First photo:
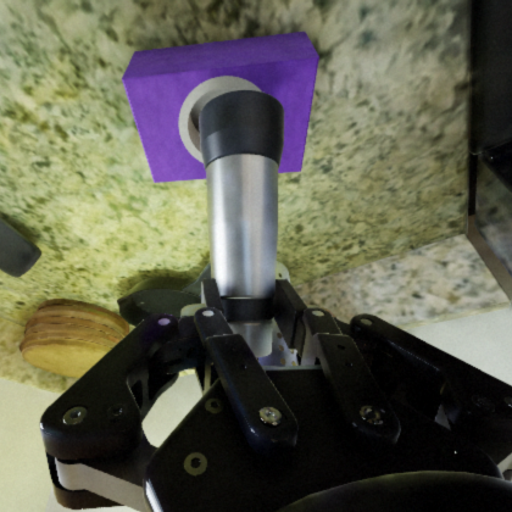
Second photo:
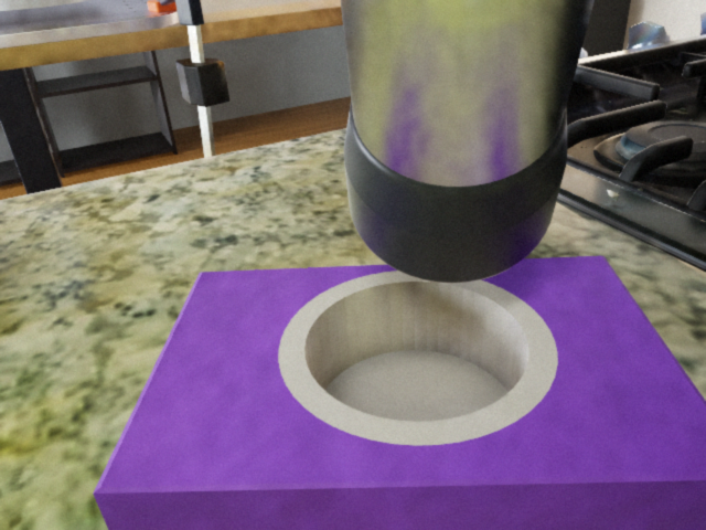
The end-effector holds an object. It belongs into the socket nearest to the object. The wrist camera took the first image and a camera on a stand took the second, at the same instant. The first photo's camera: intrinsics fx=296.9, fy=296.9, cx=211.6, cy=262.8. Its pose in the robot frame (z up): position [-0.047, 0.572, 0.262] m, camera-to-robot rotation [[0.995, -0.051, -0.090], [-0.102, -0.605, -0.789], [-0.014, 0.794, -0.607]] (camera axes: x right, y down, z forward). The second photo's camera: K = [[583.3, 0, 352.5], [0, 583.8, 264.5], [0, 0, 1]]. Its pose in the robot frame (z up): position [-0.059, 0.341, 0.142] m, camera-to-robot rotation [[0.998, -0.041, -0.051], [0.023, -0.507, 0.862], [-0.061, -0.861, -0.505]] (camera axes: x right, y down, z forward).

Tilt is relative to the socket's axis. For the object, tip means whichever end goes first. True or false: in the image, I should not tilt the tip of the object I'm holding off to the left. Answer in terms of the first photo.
False
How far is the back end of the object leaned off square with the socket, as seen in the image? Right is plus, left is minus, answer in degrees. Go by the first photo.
-2°
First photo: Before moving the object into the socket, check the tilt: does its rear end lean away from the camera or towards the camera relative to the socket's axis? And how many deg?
32° away
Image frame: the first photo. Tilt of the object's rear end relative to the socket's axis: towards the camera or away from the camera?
Away
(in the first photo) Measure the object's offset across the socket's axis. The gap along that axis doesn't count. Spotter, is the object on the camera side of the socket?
Yes
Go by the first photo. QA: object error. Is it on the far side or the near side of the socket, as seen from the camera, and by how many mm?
Near side, 22 mm
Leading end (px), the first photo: (241, 117)
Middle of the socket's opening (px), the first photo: (225, 127)
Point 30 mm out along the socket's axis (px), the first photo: (226, 150)
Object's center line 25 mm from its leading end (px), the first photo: (241, 156)
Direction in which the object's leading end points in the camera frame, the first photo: [0.00, -0.99, 0.10]
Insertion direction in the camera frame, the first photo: [0.01, -0.79, 0.61]
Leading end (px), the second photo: (449, 195)
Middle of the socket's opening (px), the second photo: (414, 340)
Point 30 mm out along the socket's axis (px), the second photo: (413, 234)
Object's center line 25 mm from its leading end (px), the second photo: (453, 131)
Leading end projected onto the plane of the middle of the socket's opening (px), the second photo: (446, 291)
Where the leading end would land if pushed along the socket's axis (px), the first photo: (239, 95)
